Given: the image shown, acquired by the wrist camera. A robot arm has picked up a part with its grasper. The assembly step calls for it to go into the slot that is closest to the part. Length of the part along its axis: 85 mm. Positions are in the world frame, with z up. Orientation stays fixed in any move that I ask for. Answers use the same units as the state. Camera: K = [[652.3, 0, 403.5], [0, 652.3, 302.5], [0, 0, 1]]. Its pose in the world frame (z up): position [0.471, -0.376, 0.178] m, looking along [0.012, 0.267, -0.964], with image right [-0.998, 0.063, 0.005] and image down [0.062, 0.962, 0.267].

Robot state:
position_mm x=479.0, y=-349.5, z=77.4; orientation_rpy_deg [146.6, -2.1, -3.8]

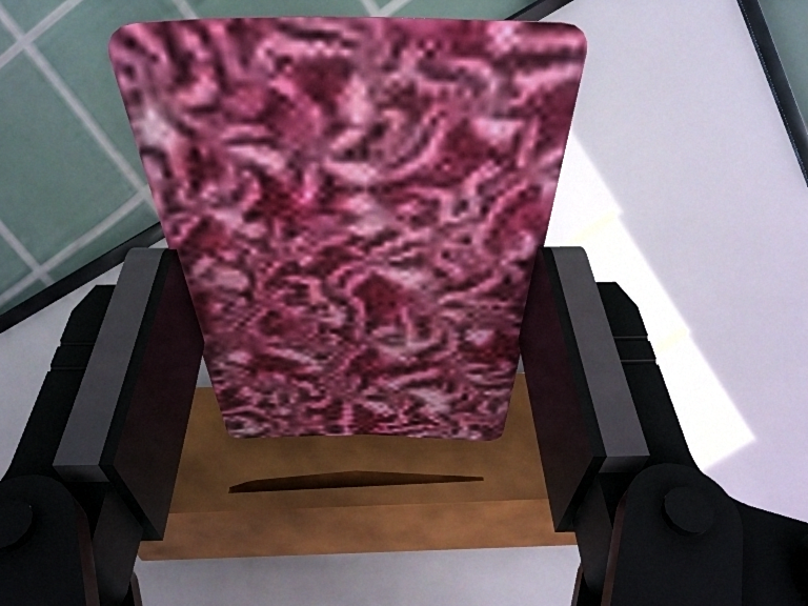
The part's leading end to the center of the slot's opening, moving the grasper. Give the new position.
x=483.1, y=-334.2, z=67.3
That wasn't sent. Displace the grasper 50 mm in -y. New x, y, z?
x=479.0, y=-399.5, z=77.4
